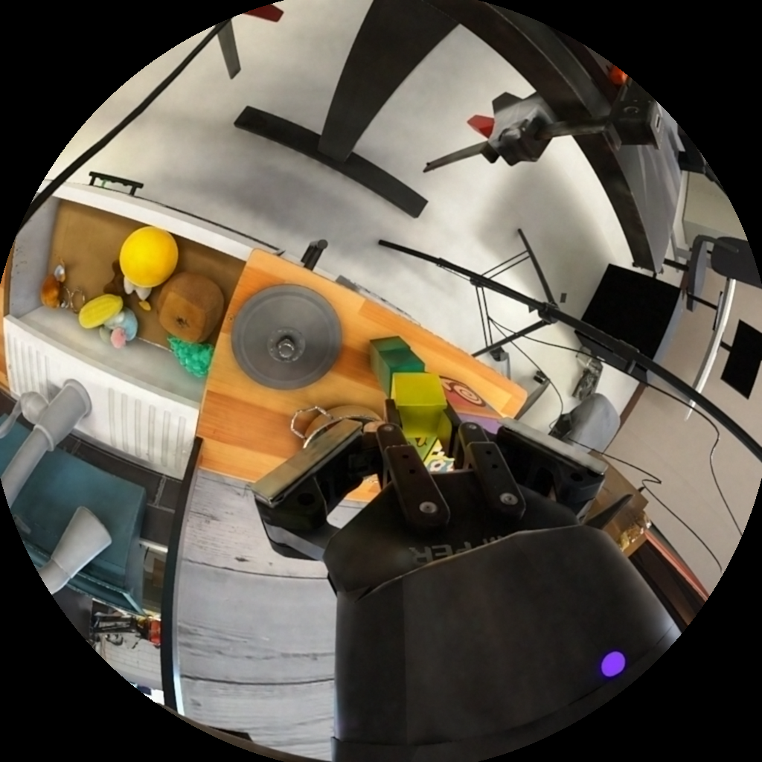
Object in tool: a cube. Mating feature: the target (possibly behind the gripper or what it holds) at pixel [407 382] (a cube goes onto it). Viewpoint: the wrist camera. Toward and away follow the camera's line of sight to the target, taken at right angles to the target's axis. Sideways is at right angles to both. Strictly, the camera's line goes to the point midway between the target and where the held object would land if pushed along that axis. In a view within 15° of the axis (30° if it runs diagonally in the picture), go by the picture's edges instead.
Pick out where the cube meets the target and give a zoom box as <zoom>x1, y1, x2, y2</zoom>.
<zoom>330, 300, 460, 430</zoom>
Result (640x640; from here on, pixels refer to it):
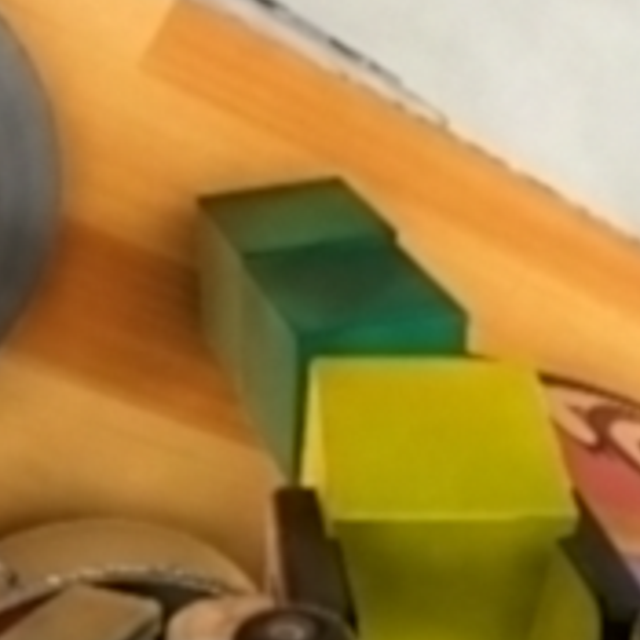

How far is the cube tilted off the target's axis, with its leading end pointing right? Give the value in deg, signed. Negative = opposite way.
19

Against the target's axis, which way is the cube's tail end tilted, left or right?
left

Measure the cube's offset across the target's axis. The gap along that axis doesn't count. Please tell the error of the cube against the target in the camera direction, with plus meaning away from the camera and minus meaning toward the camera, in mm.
-13.4 mm

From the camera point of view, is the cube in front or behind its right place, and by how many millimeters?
In front, 13.4 mm

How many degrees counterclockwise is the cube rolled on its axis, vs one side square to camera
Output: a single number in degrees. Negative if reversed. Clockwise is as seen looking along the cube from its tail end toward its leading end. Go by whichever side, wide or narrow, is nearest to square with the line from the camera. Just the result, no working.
-14

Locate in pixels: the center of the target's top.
x=381, y=405

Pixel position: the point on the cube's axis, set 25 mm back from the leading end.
x=435, y=582

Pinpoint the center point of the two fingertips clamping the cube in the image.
x=422, y=546

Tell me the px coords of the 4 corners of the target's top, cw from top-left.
x=296, y=334, x=473, y=311, x=457, y=467, x=291, y=496

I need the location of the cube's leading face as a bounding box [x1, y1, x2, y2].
[298, 357, 533, 519]

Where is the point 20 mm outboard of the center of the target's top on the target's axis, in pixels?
x=432, y=470

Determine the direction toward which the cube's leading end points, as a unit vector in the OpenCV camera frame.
[-0.03, -0.66, 0.75]

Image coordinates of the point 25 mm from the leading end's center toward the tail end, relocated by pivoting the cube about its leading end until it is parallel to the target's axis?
x=491, y=547

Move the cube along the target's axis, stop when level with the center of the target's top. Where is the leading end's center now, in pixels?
x=338, y=350
